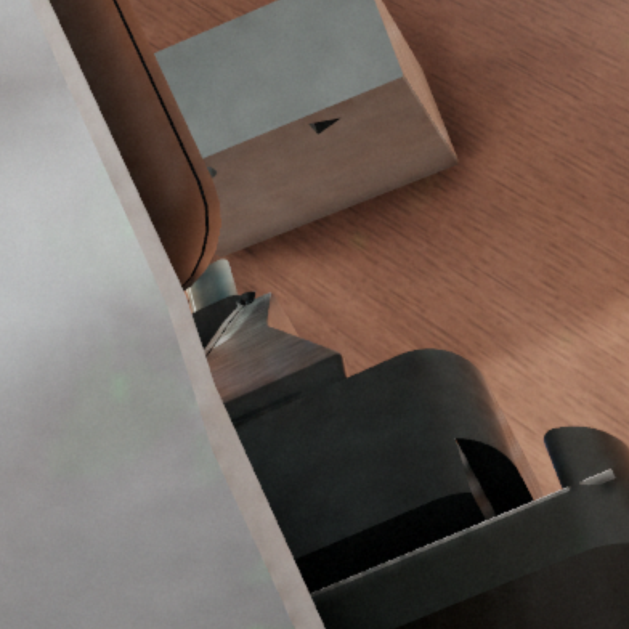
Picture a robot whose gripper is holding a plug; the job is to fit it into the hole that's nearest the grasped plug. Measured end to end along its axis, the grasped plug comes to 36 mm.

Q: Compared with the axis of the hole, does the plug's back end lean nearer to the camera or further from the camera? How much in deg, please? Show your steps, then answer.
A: If it were straight, the plug would be seen about 73° from end-on
It's seen about 60° from end-on
Its back end leans 73 - 60 = 13° nearer to the camera, so its leading end points further from the camera
Answer: 13° nearer
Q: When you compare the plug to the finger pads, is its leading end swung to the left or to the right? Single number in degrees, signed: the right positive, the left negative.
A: 1
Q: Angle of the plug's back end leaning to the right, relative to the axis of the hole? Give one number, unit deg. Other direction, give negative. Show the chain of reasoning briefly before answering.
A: Leading end at (205, 269)
10 mm back along its center line: (219, 321)
If it were straight, that would be at (221, 325)
The difference has a component of 0.1 px to the left
At about 6.07 px/mm, that's 0.1 / 6.07 = 0.0 mm
Its back end leans asin(0.0 / 10) = 0° that way
Answer: 0
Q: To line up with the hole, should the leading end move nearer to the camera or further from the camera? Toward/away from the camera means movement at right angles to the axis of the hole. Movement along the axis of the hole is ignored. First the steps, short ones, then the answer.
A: Leading end at (205, 269), hole at (183, 182)
Gap along the axis ≈ 15.4 mm
Pushed straight in, it lands at (183, 187)
Its miss has a component of 4.7 px further from the camera
Scale that way ≈ 2.09 px/mm
Offset = 4.7 / 2.09 = 2.2 mm
Answer: nearer
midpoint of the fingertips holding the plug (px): (221, 351)
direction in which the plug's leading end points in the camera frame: [-0.25, -0.72, 0.65]
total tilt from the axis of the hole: 13°
